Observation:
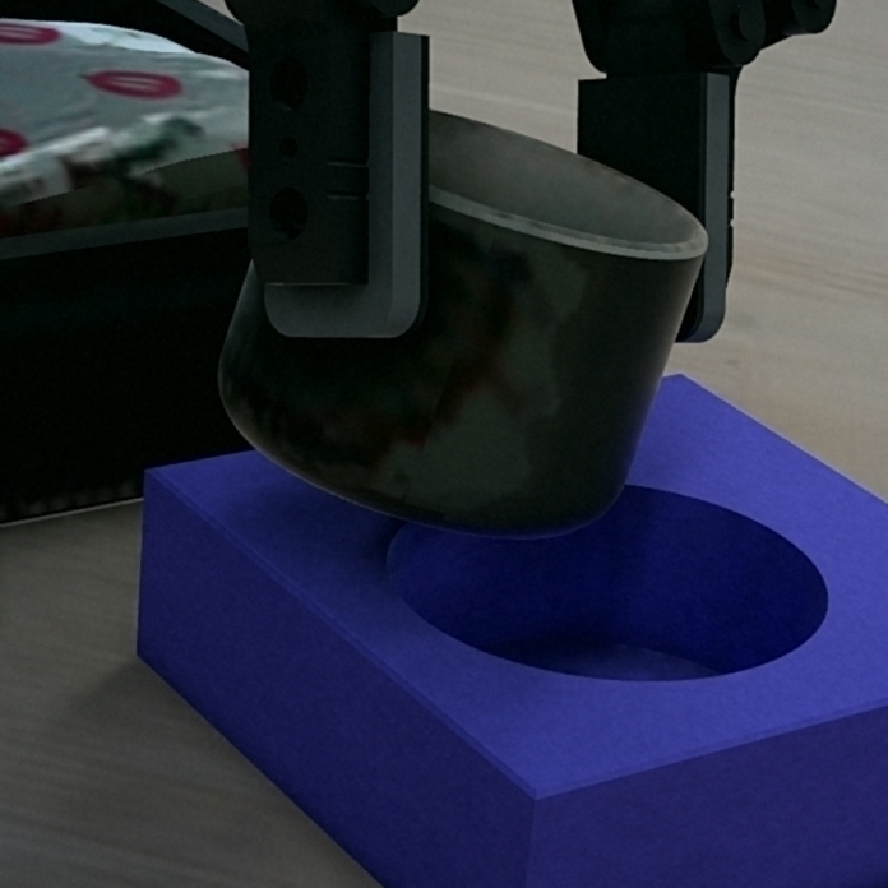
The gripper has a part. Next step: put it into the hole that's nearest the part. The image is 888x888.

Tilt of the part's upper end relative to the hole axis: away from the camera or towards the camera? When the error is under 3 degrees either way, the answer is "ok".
away
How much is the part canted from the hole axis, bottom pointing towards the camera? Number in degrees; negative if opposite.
8
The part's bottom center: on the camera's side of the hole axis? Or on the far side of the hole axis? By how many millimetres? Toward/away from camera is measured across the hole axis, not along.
3.5 mm to the far side
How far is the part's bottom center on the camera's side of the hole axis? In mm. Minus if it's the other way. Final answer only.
-3.5
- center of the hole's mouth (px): (608, 574)
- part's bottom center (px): (408, 466)
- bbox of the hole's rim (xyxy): [386, 480, 828, 681]
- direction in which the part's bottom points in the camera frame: [-0.31, 0.91, 0.26]
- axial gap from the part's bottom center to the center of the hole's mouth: 11.7 mm
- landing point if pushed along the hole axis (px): (402, 542)
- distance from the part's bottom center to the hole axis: 29.1 mm
